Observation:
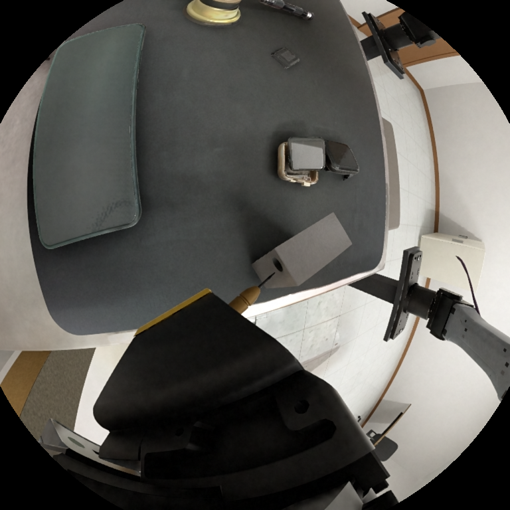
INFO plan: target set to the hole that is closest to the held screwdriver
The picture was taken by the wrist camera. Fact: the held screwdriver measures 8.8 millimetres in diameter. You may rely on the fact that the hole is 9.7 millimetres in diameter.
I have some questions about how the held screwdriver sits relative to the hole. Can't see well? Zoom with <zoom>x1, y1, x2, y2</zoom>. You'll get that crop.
<zoom>210, 230, 310, 330</zoom>
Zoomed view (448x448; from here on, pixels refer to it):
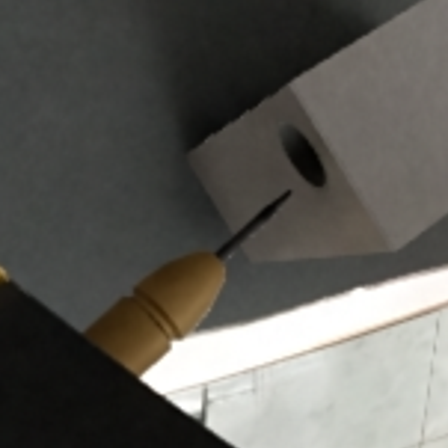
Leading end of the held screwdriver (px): (291, 191)
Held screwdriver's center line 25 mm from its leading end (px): (148, 321)
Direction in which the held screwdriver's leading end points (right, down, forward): [0.71, -0.59, 0.38]
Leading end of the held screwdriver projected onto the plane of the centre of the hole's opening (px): (310, 178)

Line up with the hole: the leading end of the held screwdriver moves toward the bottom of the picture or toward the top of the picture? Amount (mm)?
Up, 3 mm

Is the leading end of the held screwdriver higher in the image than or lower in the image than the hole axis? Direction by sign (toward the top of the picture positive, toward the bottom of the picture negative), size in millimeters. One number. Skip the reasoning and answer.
-3

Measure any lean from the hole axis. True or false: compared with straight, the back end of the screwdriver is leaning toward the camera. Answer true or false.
true

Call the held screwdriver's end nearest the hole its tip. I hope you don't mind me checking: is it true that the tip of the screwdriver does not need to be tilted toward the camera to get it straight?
No

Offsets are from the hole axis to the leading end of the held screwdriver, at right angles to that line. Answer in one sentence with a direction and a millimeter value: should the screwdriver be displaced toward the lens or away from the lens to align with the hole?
It should be displaced 2 mm toward the lens.

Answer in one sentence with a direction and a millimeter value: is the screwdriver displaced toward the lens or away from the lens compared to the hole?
It is displaced 2 mm away from the lens.

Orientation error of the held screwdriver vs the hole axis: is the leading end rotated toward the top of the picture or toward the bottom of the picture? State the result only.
Up

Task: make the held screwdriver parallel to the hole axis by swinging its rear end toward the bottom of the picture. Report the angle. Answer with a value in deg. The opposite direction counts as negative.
-9
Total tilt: 10°
